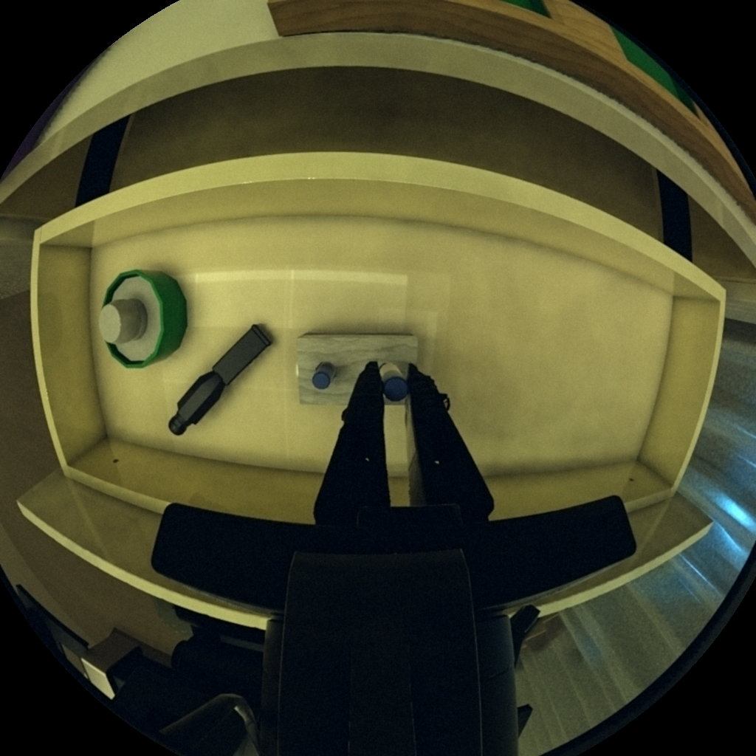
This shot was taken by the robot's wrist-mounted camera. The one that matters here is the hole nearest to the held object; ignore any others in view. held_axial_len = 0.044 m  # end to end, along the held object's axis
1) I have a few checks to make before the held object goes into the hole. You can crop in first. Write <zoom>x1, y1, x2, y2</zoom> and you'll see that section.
<zoom>330, 320, 430, 420</zoom>
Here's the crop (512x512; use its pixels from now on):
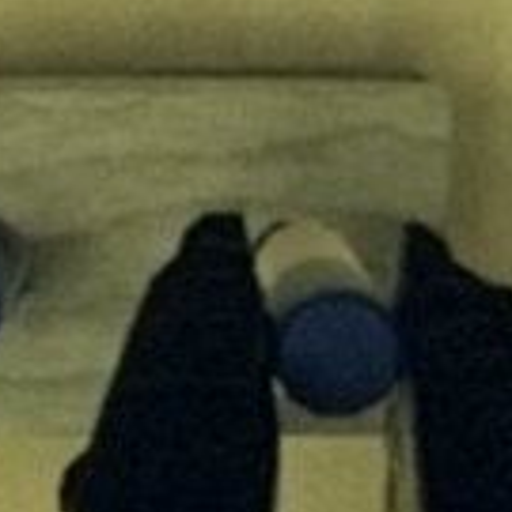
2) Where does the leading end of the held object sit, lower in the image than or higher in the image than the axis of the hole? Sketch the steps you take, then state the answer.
Leading end at (304, 268), hole at (297, 270)
Gap along the axis ≈ 10.6 mm
Pushed straight in, it lands at (296, 242)
Its miss has a component of 28.1 px toward the top of the picture
Scale that way ≈ 9.65 px/mm
Offset = 28.1 / 9.65 = 2.9 mm
Answer: Higher
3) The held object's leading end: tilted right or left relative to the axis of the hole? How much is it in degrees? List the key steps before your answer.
Leading end at (304, 268)
30 mm back along its center line: (324, 320)
If it were straight, that would be at (332, 365)
The difference has a component of 8.4 px left
At about 13.54 px/mm, that's 8.4 / 13.54 = 0.6 mm
Its rear end leans asin(0.6 / 30) = 1° that way, so its leading end points right
Answer: 1° right
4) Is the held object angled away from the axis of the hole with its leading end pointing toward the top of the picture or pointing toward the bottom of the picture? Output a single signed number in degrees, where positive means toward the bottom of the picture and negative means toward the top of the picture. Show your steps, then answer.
Leading end at (304, 268)
30 mm back along its center line: (324, 320)
If it were straight, that would be at (332, 365)
The difference has a component of 44.2 px toward the top of the picture
At about 12.92 px/mm, that's 44.2 / 12.92 = 3.4 mm
Its rear end leans asin(3.4 / 30) = 7° that way, so its leading end points toward the bottom of the picture
Answer: 7
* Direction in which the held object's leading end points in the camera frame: [-0.01, -0.15, 0.99]
